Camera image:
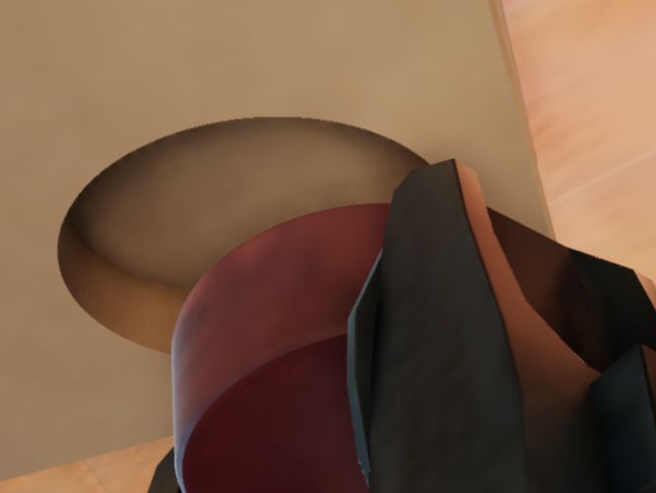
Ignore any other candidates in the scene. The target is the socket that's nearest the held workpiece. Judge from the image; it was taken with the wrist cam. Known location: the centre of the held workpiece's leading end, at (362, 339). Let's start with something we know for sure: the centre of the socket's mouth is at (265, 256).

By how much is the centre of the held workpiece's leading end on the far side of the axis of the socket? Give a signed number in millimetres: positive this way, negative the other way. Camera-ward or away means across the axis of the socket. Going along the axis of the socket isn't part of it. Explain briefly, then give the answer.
Leading end at (362, 339), socket at (265, 256)
Gap along the axis ≈ 7.8 mm
Pushed straight in, it lands at (353, 281)
Its miss has a component of 34.9 px to the far side
Scale that way ≈ 5.35 px/mm
Offset = 34.9 / 5.35 = 6.5 mm
=> 6.5
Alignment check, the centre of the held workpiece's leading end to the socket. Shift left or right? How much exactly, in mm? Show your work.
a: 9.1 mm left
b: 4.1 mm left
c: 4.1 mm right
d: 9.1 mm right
Leading end at (362, 339), socket at (265, 256)
Gap along the axis ≈ 7.8 mm
Pushed straight in, it lands at (353, 281)
Its miss has a component of 83.3 px right
Scale that way ≈ 9.11 px/mm
Offset = 83.3 / 9.11 = 9.1 mm
=> a
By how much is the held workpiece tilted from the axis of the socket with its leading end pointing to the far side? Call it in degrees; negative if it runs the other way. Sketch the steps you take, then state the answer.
If it were straight, the held workpiece would be seen about 58° from end-on
It's seen about 49° from end-on
Its tail end leans 58 - 49 = 9° to the near side, so its leading end points to the far side
=> 9
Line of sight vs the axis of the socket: 53°
